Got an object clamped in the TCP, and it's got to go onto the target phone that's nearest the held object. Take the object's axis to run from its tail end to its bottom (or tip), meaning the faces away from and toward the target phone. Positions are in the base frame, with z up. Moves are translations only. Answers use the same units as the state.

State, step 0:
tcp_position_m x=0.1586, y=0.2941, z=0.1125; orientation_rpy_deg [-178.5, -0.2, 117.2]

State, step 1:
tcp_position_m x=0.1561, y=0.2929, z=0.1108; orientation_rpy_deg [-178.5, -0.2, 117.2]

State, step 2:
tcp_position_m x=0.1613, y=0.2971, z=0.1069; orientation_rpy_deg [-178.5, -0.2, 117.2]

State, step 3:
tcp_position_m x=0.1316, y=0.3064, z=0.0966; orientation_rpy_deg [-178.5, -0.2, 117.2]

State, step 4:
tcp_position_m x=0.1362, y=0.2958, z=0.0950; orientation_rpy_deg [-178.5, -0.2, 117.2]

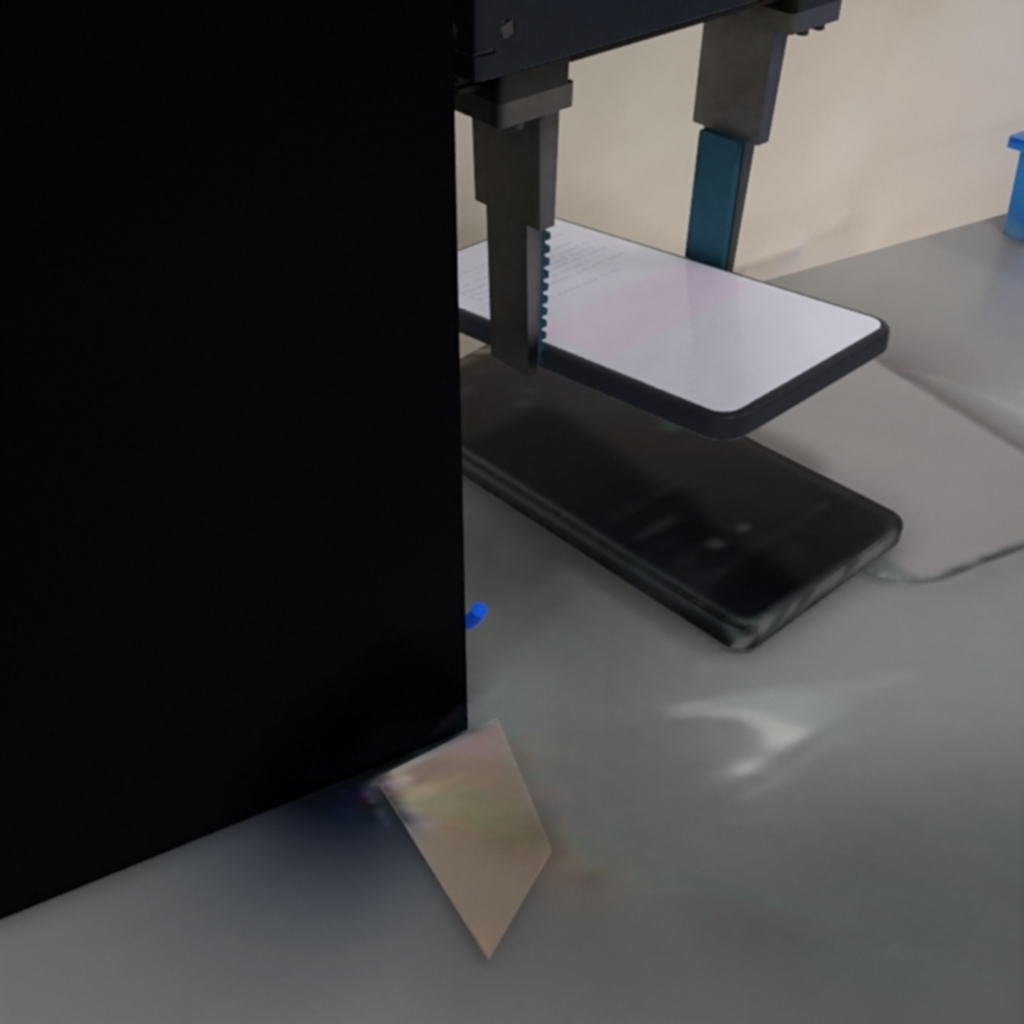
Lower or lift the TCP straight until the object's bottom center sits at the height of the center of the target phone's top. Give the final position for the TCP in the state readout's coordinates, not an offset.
x=0.1362, y=0.2958, z=0.0516
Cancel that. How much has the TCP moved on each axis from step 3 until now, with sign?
x=0.0046, y=-0.0106, z=-0.0016
